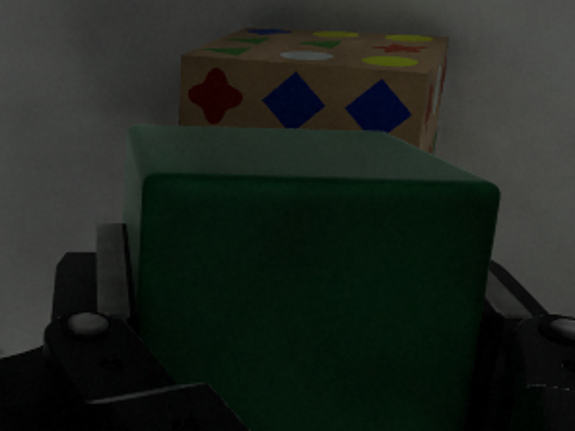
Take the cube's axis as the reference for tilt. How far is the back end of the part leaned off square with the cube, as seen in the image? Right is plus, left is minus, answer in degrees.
25°

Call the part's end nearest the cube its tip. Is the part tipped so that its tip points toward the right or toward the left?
Its tip points toward the left.

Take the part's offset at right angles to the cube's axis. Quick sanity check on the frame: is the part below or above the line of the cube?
Below

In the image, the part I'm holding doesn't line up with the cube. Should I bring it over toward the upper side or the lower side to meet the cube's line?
upper

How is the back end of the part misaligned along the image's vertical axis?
Tilted up

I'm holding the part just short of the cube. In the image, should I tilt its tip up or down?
Up
